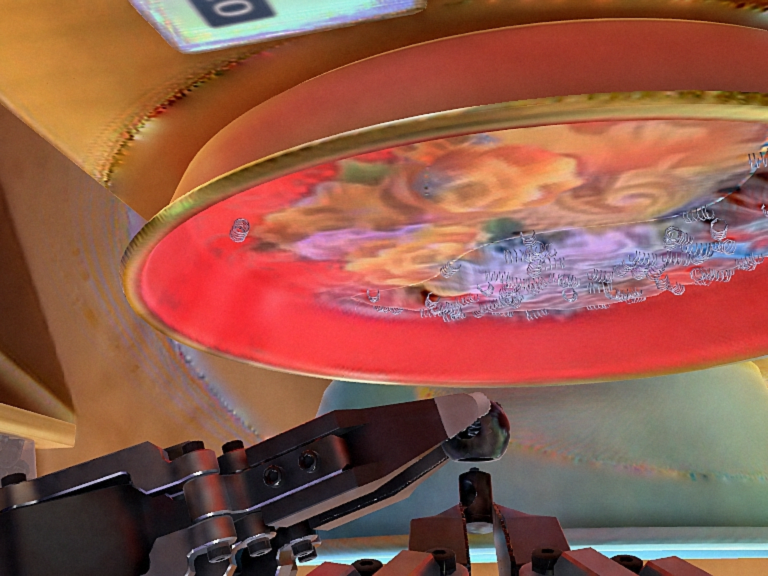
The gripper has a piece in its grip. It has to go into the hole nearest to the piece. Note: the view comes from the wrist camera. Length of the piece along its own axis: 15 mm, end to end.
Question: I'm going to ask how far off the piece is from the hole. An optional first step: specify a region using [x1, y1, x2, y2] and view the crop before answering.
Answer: [420, 440, 540, 560]
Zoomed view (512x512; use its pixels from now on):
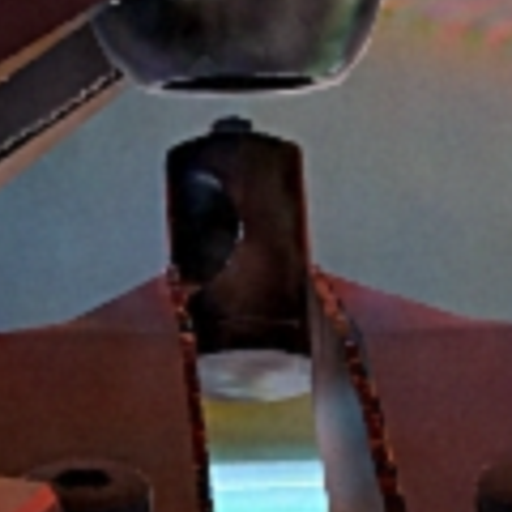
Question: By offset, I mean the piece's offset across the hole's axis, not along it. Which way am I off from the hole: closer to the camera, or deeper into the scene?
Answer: Deeper into the scene.
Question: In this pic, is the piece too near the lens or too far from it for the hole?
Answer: Too far
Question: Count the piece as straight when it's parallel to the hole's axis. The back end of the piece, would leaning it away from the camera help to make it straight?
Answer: Yes
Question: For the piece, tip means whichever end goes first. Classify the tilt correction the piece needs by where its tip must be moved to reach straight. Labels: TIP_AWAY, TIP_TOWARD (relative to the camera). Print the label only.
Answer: TIP_TOWARD
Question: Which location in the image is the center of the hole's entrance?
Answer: [238, 84]
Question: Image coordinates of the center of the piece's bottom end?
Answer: [231, 124]
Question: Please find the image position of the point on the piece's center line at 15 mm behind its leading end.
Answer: [245, 371]
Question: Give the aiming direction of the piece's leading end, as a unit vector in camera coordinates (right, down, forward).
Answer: [0.00, -0.84, 0.55]
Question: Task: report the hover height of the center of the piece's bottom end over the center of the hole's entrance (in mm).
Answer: 2.0 mm
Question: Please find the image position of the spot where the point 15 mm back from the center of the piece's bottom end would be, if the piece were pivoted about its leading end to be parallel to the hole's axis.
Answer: [245, 384]
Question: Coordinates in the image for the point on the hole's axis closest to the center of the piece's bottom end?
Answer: [240, 117]
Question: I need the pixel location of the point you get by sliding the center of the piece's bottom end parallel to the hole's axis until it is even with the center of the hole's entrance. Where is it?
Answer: [229, 90]
